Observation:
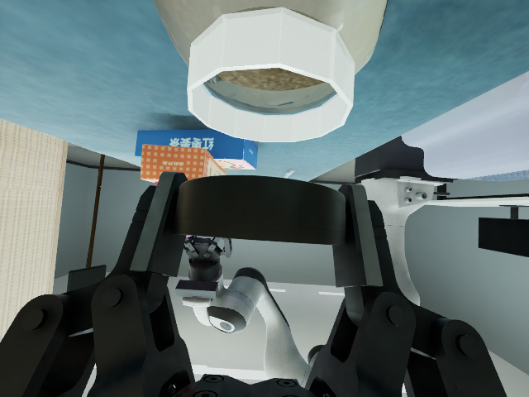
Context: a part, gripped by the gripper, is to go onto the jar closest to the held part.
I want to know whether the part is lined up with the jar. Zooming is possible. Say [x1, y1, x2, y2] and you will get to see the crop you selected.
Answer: [130, 0, 440, 310]
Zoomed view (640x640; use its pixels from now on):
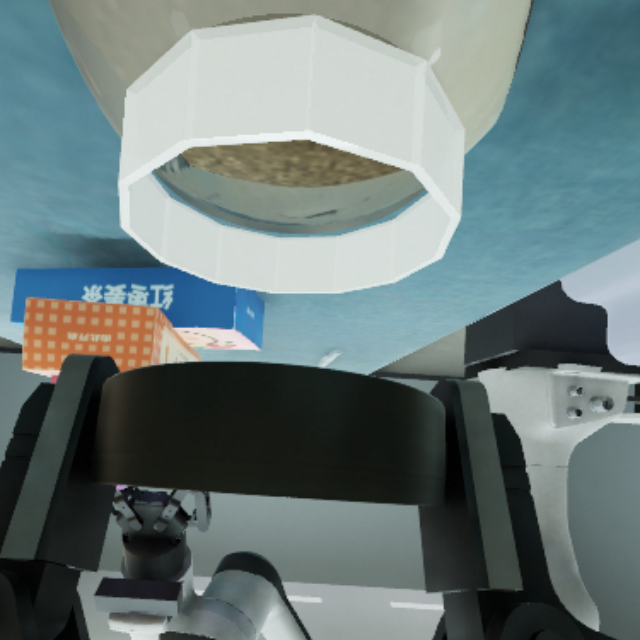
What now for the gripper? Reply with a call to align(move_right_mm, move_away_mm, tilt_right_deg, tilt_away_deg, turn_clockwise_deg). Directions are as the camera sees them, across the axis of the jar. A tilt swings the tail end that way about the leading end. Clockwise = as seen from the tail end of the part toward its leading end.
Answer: align(0.2, -10.5, 0, 8, 0)
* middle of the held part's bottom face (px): (273, 409)
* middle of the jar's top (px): (285, 243)
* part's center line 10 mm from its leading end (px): (270, 458)
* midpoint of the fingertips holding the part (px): (275, 392)
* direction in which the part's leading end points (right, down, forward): [0.07, -0.98, 0.19]
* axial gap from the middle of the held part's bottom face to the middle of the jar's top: 29.9 mm
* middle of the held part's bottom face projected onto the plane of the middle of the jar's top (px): (283, 265)
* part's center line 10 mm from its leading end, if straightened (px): (270, 458)
